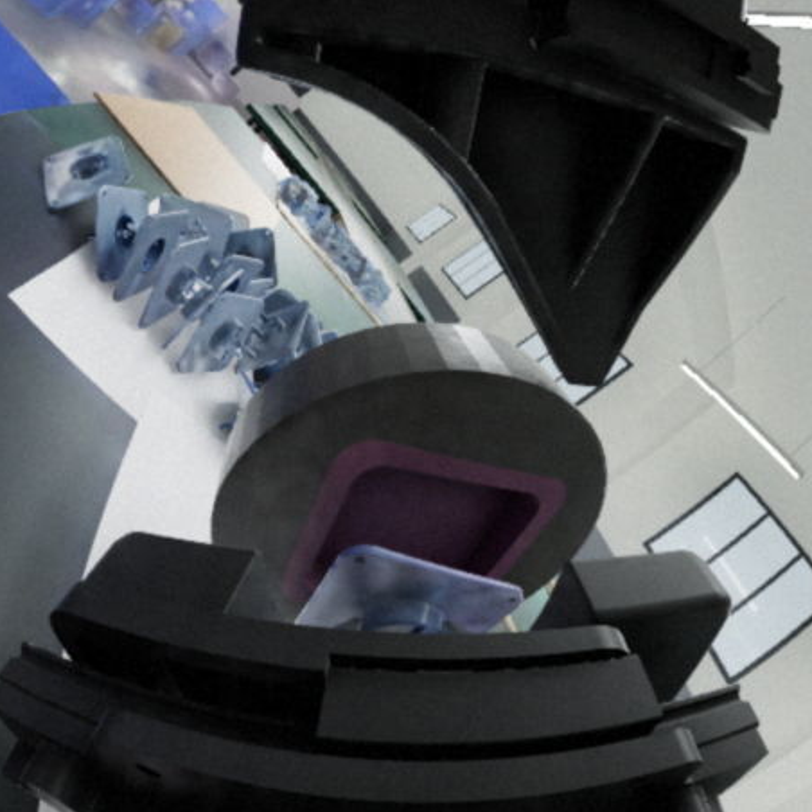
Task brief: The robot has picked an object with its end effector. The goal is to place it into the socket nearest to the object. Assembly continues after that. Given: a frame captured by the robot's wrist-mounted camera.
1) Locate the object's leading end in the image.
[403, 614]
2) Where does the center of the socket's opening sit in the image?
[420, 550]
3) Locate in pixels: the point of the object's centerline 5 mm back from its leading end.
[403, 626]
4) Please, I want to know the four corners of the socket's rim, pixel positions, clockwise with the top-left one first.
[362, 459], [549, 496], [458, 607], [299, 591]
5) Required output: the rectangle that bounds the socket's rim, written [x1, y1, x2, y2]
[299, 459, 549, 607]
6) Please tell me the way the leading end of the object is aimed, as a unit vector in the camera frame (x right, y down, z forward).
[0.03, -0.48, 0.88]
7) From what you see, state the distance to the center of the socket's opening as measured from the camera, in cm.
16.2 cm
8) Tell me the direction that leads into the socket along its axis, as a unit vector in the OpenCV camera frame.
[-0.15, -0.49, 0.86]
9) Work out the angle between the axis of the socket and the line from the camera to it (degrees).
53
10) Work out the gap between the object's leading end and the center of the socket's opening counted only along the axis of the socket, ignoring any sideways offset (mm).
13.8
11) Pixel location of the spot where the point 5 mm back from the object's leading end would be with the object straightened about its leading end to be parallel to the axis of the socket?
[405, 626]
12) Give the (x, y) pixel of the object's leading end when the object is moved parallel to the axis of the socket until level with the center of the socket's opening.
[397, 584]
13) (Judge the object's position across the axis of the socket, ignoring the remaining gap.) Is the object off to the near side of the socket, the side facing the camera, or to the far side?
far
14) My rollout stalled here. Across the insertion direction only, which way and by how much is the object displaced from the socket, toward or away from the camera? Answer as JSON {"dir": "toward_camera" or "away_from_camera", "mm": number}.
{"dir": "away_from_camera", "mm": 17.7}
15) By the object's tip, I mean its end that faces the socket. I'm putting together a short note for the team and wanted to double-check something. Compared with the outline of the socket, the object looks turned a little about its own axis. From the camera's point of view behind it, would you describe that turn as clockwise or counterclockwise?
Clockwise
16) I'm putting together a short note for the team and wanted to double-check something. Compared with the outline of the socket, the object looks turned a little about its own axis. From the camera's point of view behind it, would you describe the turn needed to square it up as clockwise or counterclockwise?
Counterclockwise
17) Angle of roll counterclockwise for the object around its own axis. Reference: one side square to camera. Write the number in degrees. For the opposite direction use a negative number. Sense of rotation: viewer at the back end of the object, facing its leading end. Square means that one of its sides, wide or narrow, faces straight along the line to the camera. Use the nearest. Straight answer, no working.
-25
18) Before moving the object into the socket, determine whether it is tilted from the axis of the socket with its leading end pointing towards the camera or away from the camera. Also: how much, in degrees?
3° away
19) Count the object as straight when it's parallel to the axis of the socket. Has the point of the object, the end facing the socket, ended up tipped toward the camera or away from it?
Away from it
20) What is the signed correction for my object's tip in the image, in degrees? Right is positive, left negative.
-10°
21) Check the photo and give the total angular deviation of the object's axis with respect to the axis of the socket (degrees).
10
